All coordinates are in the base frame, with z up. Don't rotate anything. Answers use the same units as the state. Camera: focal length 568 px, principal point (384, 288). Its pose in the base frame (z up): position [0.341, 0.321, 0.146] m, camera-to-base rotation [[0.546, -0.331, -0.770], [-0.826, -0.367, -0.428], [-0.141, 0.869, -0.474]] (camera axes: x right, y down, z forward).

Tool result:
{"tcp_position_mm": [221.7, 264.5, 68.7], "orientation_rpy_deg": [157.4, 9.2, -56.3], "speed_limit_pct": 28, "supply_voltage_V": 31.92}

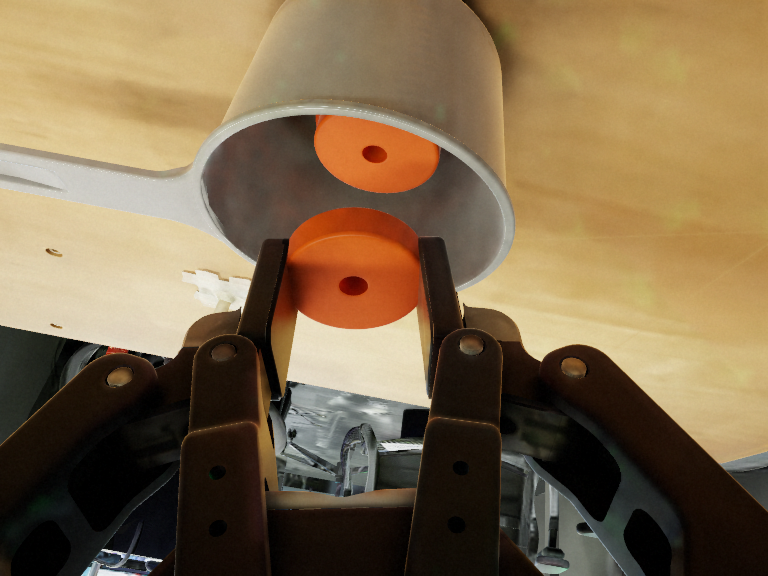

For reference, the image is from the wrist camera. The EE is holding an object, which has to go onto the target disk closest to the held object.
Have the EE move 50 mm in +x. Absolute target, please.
[271.7, 264.5, 68.7]
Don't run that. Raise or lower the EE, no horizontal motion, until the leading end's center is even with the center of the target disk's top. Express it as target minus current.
[0.0, 0.0, -34.5]
